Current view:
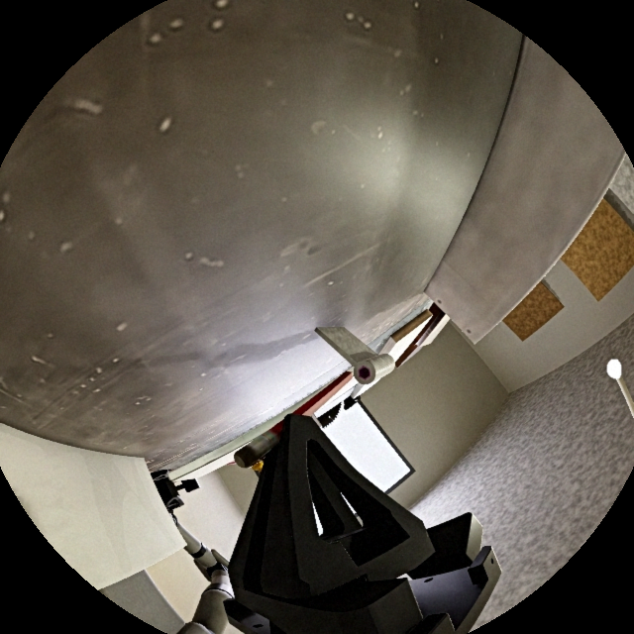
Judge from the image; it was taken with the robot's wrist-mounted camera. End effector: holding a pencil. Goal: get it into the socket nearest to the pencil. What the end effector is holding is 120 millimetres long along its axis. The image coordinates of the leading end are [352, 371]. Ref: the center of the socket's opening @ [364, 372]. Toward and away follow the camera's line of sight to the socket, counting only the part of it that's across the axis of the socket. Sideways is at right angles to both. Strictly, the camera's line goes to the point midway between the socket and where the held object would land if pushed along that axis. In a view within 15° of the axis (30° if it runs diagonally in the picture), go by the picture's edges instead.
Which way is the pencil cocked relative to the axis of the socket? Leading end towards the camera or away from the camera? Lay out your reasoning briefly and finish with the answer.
Leading end at [352, 371]
50 mm back along its center line: [322, 397]
If it were straight, that would be at [313, 385]
The difference has a component of 4.0 px towards the camera
At about 1.3 px/mm, that's 4.0 / 1.3 = 3.1 mm
Its back end leans asin(3.1 / 50) = 4° that way, so its leading end points away from the camera
Answer: Away
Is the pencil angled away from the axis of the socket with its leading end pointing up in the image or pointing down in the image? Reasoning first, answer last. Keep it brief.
Leading end at [352, 371]
50 mm back along its center line: [322, 397]
If it were straight, that would be at [313, 385]
The difference has a component of 14.0 px down in the image
At about 1.65 px/mm, that's 14.0 / 1.65 = 8.5 mm
Its back end leans asin(8.5 / 50) = 10° that way, so its leading end points up in the image
Answer: Up
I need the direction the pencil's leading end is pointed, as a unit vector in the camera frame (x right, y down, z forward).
[0.47, -0.11, 0.87]
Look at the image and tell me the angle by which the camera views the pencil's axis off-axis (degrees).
28
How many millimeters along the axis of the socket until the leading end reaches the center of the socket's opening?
19.8 mm
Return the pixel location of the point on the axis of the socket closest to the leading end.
[353, 377]
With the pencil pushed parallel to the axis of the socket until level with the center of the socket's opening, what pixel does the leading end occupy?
[363, 367]
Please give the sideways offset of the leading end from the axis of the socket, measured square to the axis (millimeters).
4.4
